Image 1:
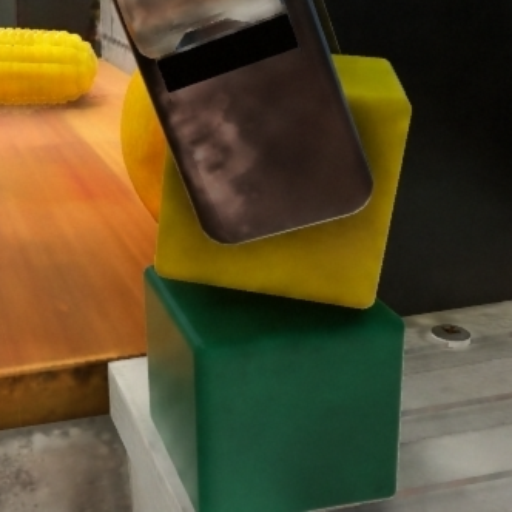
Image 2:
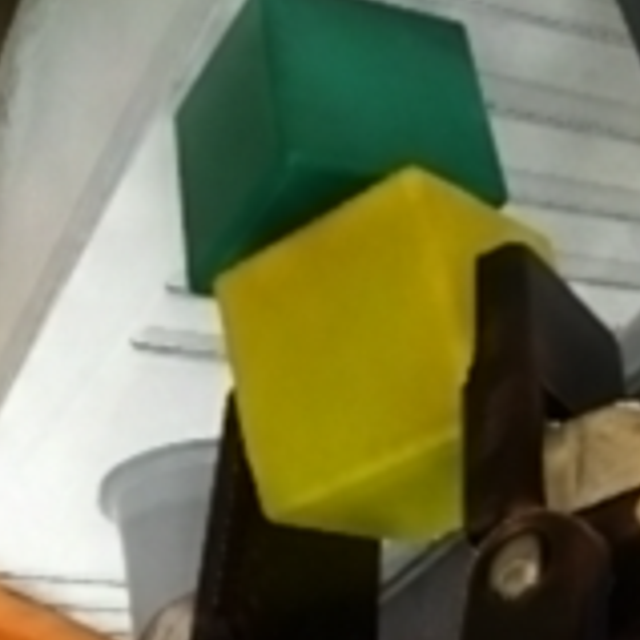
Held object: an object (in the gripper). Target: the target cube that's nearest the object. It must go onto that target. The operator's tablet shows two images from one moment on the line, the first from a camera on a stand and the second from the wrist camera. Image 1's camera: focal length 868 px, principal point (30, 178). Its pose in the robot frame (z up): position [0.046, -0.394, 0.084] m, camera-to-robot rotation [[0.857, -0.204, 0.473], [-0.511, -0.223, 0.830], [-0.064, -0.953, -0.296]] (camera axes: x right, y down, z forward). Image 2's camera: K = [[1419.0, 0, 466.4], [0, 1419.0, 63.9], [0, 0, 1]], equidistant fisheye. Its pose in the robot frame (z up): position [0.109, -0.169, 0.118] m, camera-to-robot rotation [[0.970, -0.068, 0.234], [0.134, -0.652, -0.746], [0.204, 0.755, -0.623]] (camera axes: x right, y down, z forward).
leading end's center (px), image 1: (263, 255)
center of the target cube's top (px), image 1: (263, 286)
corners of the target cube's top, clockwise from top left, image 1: (141, 259), (314, 240), (410, 318), (198, 344)
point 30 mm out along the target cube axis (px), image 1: (266, 86)
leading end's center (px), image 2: (384, 254)
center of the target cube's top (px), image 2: (348, 254)
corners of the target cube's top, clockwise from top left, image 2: (290, 160), (517, 201), (396, 329), (186, 302)
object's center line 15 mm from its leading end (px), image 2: (415, 372)
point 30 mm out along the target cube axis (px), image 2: (393, 486)
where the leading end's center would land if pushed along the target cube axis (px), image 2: (380, 234)
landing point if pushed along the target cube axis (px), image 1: (262, 272)
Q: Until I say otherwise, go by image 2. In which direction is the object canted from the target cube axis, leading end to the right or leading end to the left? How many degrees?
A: 3° left
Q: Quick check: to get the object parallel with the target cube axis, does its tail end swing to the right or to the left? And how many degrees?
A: 3° left
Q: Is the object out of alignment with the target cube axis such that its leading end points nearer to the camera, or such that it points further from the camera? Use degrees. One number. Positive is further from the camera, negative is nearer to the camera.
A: -5
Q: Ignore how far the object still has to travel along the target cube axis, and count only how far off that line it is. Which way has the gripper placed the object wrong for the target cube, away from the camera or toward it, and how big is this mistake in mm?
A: Toward the camera, 2.9 mm.
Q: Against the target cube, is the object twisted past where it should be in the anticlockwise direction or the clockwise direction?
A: clockwise
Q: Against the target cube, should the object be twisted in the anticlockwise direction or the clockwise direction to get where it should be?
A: anticlockwise
